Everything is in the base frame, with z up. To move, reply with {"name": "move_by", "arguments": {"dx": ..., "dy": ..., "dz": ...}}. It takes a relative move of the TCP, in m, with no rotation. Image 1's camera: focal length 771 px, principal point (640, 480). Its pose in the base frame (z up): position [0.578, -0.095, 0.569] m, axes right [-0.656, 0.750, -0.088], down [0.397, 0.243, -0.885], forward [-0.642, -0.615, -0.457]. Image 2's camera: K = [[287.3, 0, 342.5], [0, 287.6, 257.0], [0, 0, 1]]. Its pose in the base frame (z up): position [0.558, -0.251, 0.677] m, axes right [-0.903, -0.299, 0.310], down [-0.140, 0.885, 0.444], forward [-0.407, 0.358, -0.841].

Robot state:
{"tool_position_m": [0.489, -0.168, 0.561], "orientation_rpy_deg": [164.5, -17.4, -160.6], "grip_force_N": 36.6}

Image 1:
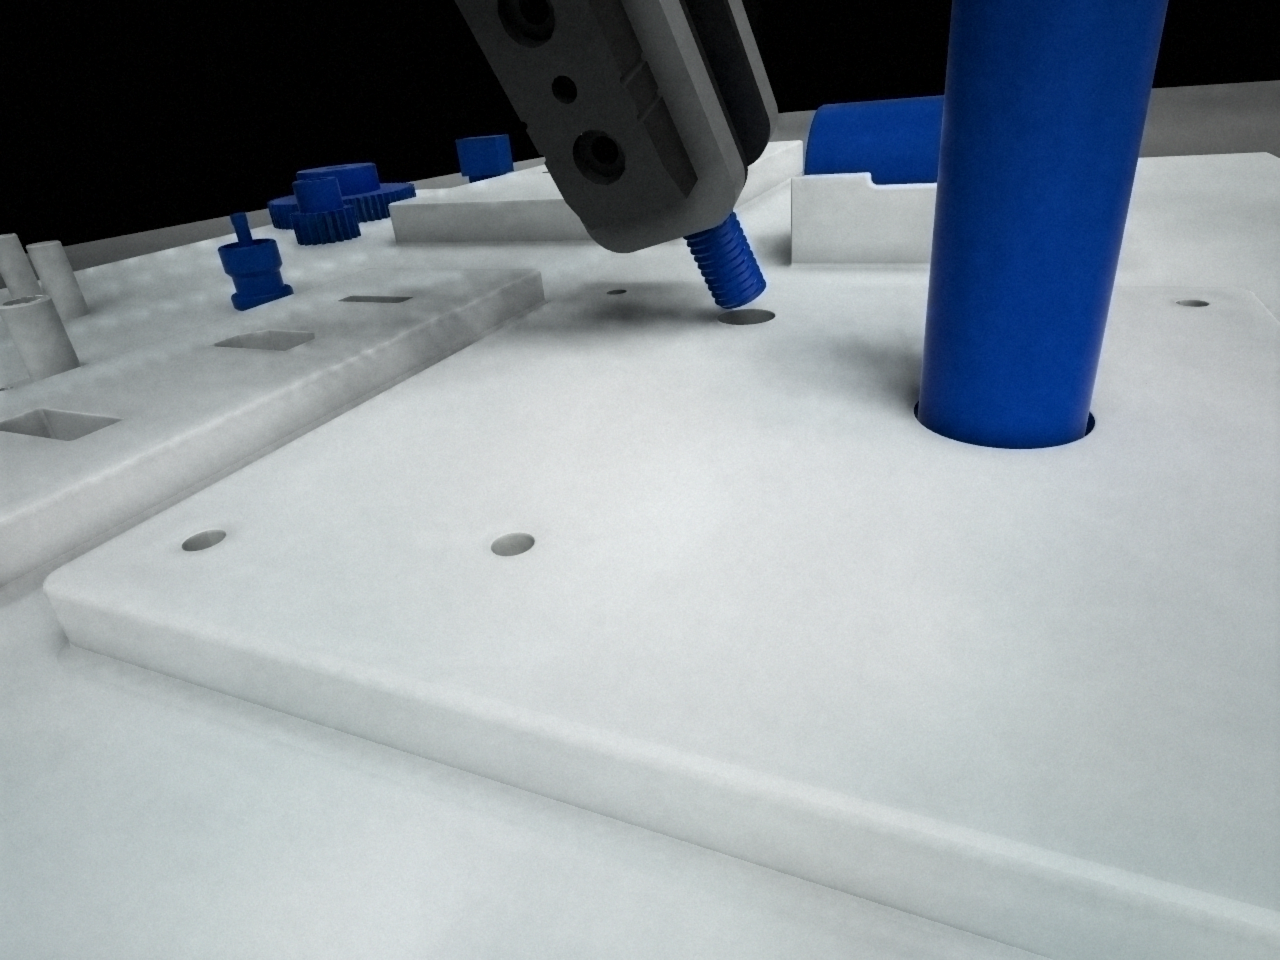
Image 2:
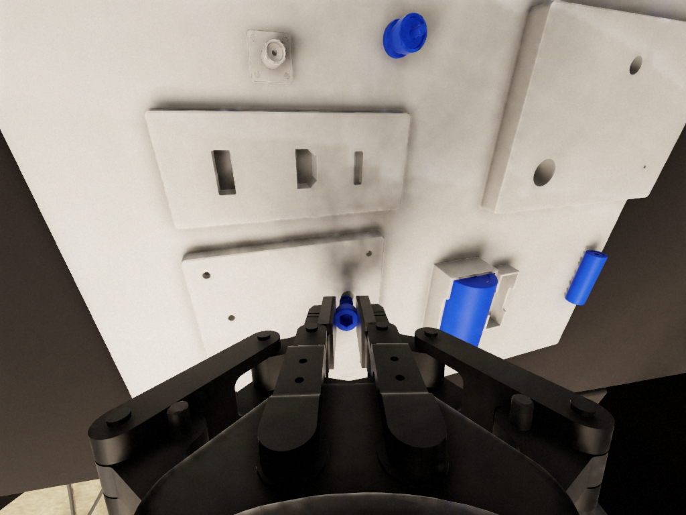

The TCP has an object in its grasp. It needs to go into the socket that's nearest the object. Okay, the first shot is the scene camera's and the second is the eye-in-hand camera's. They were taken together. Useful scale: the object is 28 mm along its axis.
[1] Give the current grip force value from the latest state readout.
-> 36.6 N

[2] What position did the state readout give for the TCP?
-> [0.489, -0.168, 0.561]
